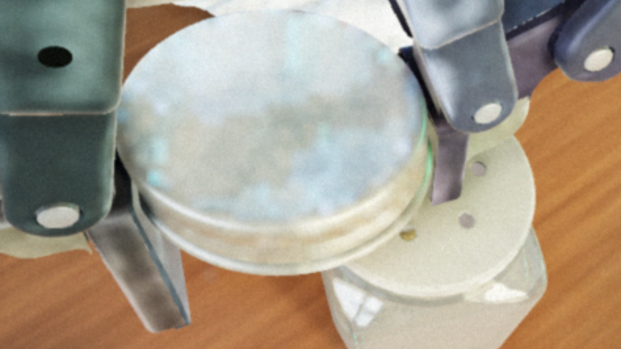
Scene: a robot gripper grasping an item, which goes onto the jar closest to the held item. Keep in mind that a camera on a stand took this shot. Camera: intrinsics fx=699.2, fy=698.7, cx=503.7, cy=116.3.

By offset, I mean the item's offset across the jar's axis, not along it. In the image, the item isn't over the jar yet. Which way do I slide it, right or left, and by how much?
Right, 22 mm
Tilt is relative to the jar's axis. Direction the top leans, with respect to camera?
Away from the camera.
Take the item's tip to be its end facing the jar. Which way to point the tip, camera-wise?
Away from the camera.
